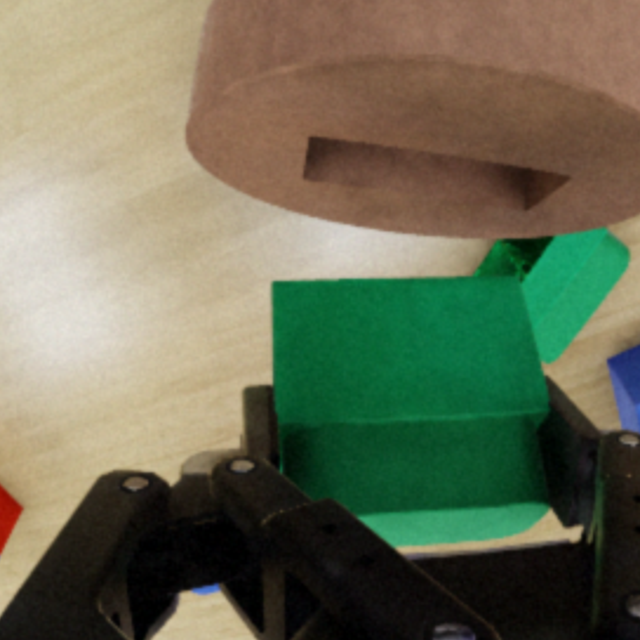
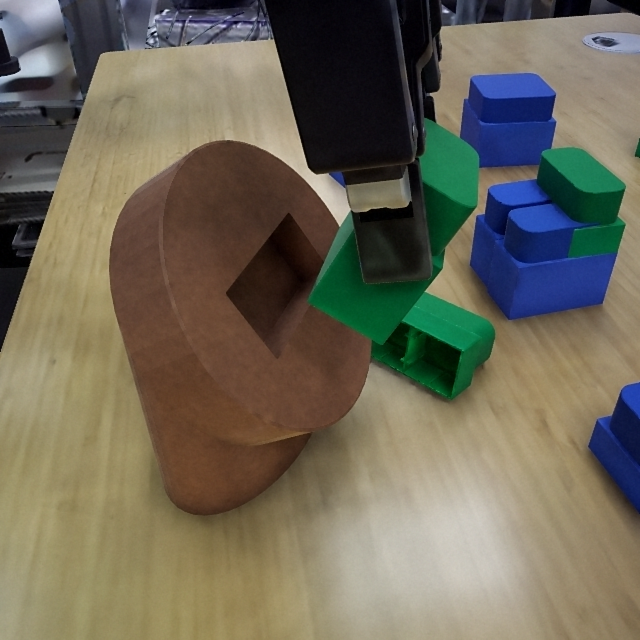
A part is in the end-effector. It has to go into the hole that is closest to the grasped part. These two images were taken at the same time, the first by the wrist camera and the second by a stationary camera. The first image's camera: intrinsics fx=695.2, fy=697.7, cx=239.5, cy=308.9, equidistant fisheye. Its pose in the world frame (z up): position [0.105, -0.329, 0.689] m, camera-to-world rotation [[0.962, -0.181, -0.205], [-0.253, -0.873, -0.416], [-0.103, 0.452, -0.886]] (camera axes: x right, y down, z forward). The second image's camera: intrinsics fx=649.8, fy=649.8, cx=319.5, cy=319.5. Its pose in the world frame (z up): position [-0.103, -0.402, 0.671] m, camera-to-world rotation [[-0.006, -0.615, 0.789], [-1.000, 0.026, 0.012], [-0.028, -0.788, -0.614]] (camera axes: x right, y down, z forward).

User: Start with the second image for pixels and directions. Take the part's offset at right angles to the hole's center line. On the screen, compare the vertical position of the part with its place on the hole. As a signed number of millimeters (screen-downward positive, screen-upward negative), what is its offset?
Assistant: +11.9 mm
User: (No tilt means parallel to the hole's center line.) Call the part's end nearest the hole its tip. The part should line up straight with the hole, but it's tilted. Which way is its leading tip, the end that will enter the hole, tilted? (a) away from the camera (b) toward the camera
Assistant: a
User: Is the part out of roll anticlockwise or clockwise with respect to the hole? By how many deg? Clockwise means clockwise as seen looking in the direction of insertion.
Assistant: anticlockwise, 2 degrees
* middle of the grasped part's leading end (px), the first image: (391, 312)
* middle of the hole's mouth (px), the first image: (431, 176)
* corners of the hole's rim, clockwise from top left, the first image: (309, 135), (574, 176), (526, 211), (302, 179)
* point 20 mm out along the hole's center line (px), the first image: (426, 252)
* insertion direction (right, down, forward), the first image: [0.13, -0.99, 0.12]
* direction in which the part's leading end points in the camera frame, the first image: [0.00, -0.83, 0.56]
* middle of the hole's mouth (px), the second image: (283, 280)
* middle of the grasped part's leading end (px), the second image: (359, 280)
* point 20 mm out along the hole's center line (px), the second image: (319, 264)
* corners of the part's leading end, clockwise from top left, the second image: (340, 226), (401, 263), (382, 346), (306, 302)
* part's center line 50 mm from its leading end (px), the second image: (431, 177)
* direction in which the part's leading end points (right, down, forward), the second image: [-0.46, 0.68, 0.57]
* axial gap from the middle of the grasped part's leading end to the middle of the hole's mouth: 34.9 mm
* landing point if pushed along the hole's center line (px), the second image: (292, 307)
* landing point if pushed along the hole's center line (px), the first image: (402, 185)
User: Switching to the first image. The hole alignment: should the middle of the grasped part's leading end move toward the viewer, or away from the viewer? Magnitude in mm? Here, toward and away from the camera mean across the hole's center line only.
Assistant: toward, 9.3 mm
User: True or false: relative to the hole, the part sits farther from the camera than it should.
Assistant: True
